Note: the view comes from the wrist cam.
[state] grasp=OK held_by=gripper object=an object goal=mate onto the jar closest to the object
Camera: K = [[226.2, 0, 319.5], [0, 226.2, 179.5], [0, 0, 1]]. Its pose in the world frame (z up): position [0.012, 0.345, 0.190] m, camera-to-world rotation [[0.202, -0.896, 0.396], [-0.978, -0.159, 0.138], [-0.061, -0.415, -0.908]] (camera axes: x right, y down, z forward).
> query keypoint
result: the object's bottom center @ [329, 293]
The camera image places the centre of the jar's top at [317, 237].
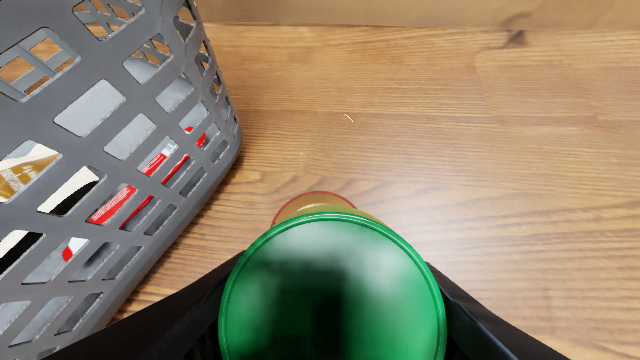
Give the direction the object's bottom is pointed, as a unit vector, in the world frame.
[0.38, 0.10, -0.92]

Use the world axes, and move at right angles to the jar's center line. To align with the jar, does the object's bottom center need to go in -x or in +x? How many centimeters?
+x, 2.6 cm

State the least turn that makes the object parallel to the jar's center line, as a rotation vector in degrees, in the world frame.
[-6, 22, 0]

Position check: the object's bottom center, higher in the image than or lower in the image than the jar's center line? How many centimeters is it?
Lower, 2.8 cm

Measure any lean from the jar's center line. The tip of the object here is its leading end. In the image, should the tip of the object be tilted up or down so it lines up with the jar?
down

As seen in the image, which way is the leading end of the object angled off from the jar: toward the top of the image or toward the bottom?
top

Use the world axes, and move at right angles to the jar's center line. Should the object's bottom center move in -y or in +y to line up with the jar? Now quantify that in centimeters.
+y, 1.3 cm

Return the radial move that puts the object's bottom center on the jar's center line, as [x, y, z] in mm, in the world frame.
[25.6, 12.7, 0.0]

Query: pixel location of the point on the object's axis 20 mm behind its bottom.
[330, 326]

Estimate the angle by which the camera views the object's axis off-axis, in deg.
25.1°

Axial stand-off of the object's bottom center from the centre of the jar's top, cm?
Unclear when looking along the axis: about 3.2 to 4.7 cm. A look from the side would settle it.

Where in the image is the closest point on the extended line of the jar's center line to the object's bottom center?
[311, 222]

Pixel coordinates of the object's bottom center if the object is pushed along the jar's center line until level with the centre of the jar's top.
[331, 290]
